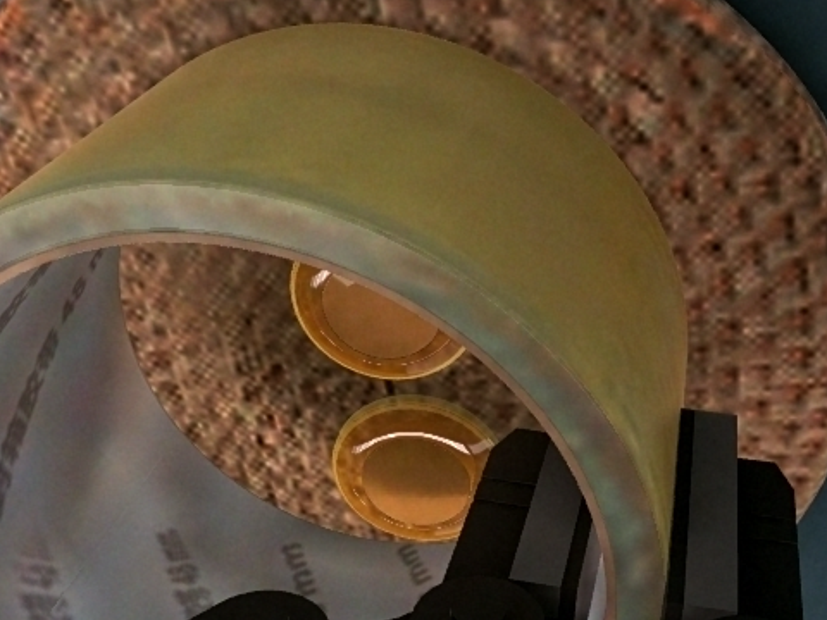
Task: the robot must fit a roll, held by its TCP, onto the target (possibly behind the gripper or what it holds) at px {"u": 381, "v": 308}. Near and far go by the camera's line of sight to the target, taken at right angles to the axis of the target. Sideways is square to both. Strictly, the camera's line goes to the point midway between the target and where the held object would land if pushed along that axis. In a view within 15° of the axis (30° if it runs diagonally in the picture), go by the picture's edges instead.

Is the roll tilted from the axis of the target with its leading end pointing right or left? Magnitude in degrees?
4 degrees right

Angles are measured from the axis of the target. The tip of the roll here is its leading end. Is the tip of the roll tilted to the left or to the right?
The tip is tilted to the right.

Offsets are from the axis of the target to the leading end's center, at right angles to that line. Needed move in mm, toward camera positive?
-3.8 mm

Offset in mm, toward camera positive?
3.8 mm

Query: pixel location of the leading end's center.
(376, 332)

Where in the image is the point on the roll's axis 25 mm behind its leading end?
(324, 428)

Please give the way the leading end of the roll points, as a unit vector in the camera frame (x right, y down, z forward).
[0.14, -0.50, 0.85]

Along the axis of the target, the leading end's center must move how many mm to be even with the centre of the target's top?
12.4 mm

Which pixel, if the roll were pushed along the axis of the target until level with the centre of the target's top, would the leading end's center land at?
(393, 291)
